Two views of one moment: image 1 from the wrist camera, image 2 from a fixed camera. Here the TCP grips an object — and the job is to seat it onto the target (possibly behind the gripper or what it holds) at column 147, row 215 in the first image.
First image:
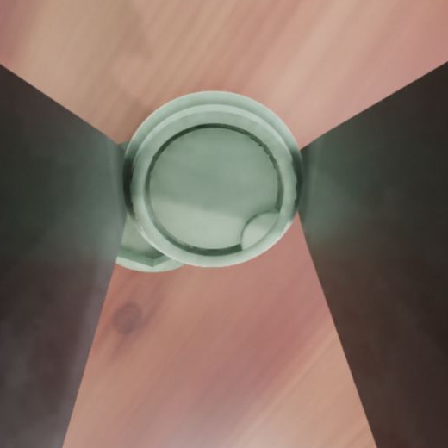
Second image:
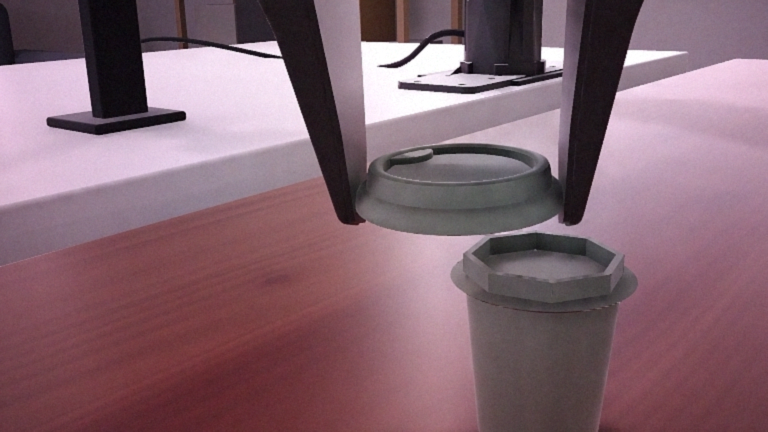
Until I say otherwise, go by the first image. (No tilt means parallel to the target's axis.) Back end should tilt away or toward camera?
away

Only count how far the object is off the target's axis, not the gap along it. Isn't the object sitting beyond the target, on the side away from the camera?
No

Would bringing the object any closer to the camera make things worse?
Yes

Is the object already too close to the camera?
Yes

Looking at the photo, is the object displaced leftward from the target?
No
